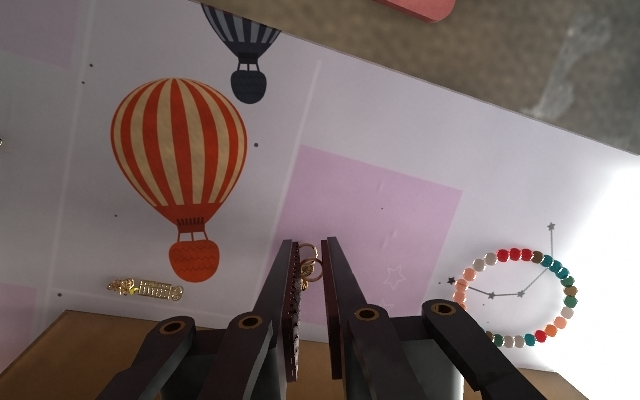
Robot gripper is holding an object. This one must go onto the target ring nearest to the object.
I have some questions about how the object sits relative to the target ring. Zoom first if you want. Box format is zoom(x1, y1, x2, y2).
zoom(250, 200, 350, 300)
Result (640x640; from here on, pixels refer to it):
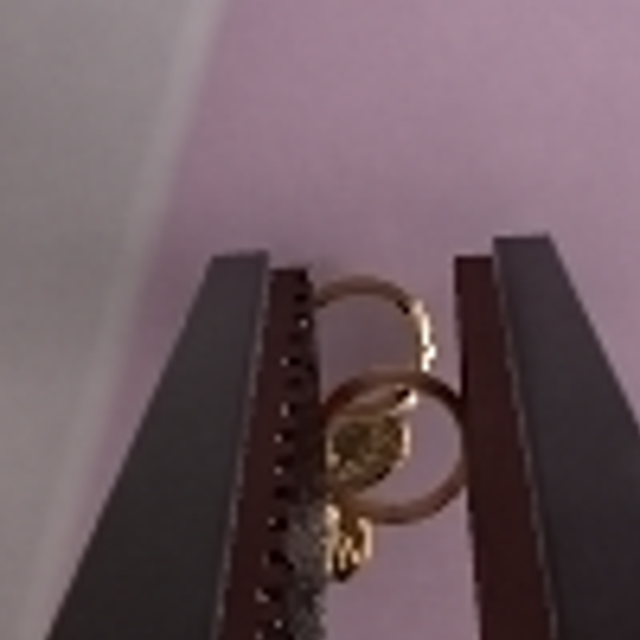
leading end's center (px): (389, 440)
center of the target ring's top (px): (363, 357)
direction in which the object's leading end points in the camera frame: [-0.03, -0.28, 0.96]
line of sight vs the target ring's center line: 24°
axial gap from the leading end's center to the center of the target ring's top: 15.9 mm
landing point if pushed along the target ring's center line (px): (360, 359)

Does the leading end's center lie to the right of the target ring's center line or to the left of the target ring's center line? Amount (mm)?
left, 0.2 mm

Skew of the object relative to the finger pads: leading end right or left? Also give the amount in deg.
Unclear from this view: somewhere between 19° left and 29° right. A closer look or another angle would help.
